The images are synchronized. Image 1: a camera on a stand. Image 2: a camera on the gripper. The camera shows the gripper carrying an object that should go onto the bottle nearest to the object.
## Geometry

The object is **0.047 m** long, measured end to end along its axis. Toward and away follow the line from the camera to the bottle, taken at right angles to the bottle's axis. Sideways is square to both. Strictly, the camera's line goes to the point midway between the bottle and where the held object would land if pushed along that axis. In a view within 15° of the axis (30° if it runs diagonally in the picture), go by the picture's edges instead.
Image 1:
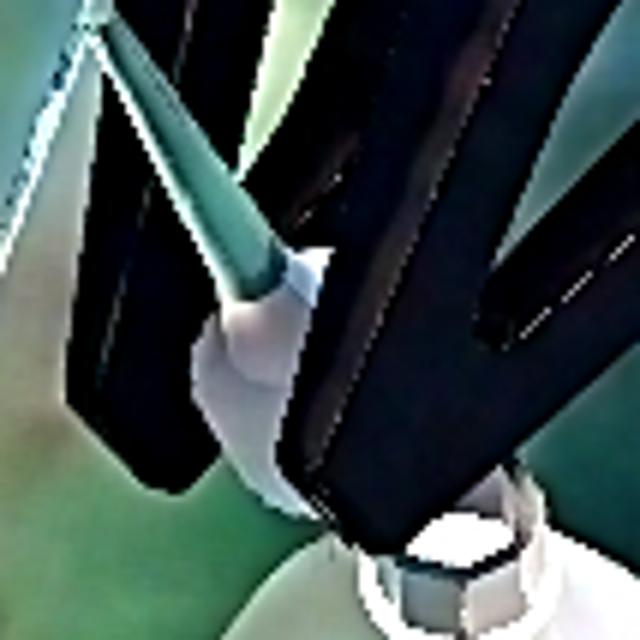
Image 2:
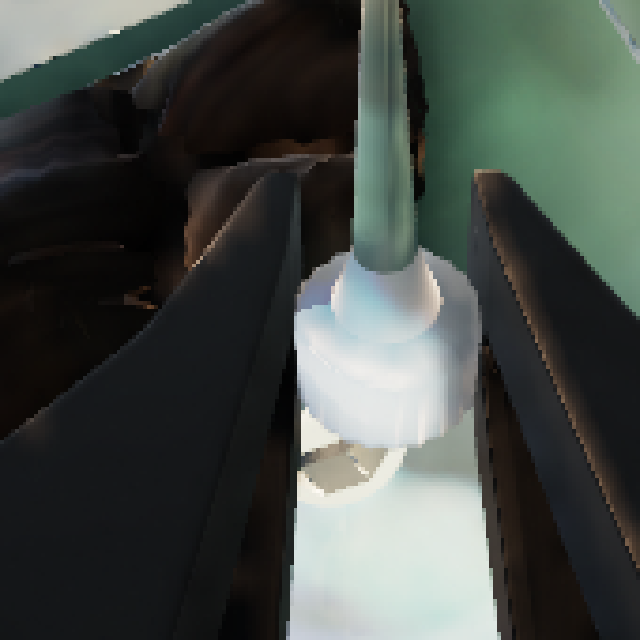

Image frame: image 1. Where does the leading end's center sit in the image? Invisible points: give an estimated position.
(345, 422)
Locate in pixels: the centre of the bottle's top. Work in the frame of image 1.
(455, 509)
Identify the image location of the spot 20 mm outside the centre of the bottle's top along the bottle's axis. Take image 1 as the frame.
(441, 342)
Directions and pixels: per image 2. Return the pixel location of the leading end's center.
(388, 376)
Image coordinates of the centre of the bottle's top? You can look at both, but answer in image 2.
(309, 407)
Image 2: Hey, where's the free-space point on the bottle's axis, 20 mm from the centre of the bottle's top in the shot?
(235, 307)
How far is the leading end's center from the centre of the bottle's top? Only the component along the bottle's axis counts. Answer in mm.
4.4 mm
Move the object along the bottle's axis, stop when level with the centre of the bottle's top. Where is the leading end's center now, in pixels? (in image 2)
(400, 396)
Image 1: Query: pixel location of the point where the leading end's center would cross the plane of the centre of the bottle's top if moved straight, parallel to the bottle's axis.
(350, 458)
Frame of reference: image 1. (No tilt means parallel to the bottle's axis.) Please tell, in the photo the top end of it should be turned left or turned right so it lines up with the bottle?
right
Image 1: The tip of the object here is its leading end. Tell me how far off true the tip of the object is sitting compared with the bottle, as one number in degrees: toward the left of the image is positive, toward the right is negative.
-16°
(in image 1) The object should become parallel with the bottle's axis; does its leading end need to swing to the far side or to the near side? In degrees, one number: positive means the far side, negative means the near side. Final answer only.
2
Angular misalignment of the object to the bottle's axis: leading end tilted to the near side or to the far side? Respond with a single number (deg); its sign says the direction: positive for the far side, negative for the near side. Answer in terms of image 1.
-2
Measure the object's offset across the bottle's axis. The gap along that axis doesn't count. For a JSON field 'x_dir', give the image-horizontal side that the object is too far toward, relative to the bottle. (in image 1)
left
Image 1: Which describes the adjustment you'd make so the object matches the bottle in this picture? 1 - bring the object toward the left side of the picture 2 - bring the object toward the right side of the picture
2
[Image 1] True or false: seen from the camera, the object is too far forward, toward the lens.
False
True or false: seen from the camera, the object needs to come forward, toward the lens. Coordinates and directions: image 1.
True
